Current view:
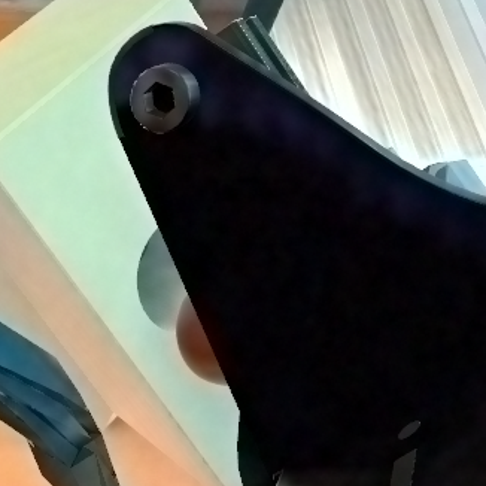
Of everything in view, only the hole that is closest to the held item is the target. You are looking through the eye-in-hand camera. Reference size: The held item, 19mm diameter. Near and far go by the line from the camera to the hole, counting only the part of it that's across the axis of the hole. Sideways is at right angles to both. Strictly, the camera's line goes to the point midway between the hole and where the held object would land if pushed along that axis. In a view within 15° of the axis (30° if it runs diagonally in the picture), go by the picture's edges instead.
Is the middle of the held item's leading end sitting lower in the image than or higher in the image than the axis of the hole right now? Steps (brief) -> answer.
Leading end at [204, 331], hole at [190, 271]
Gap along the axis ≈ 13.1 mm
Pushed straight in, it lands at [169, 313]
Its miss has a component of 46.9 px toward the bottom of the picture
Scale that way ≈ 5.47 px/mm
Offset = 46.9 / 5.47 = 8.6 mm
Final answer: lower

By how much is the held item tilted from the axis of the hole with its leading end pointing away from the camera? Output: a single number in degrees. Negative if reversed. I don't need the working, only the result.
-6

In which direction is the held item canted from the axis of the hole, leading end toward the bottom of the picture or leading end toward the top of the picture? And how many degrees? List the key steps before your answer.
Leading end at [204, 331]
10 mm back along its center line: [244, 325]
If it were straight, that would be at [233, 347]
The difference has a component of 24.0 px toward the top of the picture
At about 6.17 px/mm, that's 24.0 / 6.17 = 3.9 mm
Its tail end leans asin(3.9 / 10) = 23° that way, so its leading end points toward the bottom of the picture
Final answer: down, 23°
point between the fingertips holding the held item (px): [474, 296]
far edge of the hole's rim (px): [234, 293]
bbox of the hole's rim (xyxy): [137, 209, 240, 333]
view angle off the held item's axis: 45°
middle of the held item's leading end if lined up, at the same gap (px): [225, 286]
